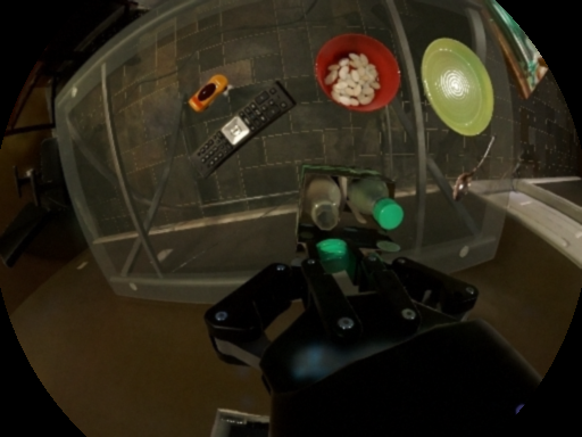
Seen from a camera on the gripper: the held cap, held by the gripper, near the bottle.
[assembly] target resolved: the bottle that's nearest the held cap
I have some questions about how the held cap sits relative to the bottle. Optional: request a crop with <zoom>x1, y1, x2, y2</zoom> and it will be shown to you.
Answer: <zoom>280, 170, 400, 290</zoom>
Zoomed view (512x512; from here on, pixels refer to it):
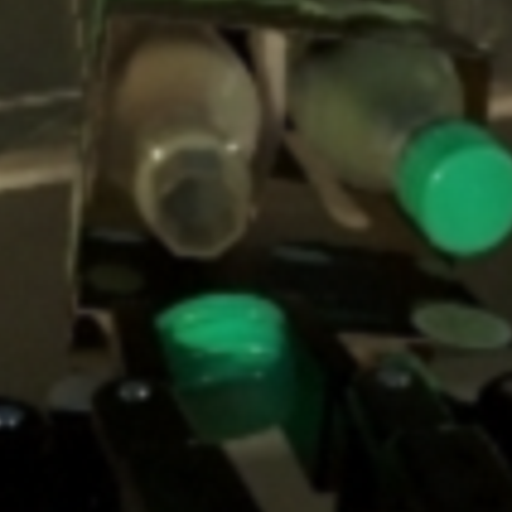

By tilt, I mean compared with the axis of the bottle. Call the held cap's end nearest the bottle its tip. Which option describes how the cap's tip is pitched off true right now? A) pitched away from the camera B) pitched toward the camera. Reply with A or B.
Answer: B

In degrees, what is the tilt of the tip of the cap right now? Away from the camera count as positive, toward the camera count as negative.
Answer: -26.7°

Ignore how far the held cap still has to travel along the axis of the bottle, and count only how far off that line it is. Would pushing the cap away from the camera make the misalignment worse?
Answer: Yes

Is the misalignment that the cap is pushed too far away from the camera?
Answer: Yes

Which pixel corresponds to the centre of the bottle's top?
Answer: (200, 214)

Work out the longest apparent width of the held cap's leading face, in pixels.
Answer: 141 px

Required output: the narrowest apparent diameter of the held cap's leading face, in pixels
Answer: 73 px

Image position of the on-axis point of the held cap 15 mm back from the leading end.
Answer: (225, 404)

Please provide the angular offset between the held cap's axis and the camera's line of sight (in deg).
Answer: 58.9 deg

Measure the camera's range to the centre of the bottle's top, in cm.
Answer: 18.1 cm

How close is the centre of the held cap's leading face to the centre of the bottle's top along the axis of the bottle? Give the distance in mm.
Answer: 28 mm

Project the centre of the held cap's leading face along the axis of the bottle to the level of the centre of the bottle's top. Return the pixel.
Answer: (200, 262)

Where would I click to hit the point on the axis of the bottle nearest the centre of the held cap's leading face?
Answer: (216, 278)

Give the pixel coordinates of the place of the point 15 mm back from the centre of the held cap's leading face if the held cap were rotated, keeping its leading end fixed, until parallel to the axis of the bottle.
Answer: (225, 377)
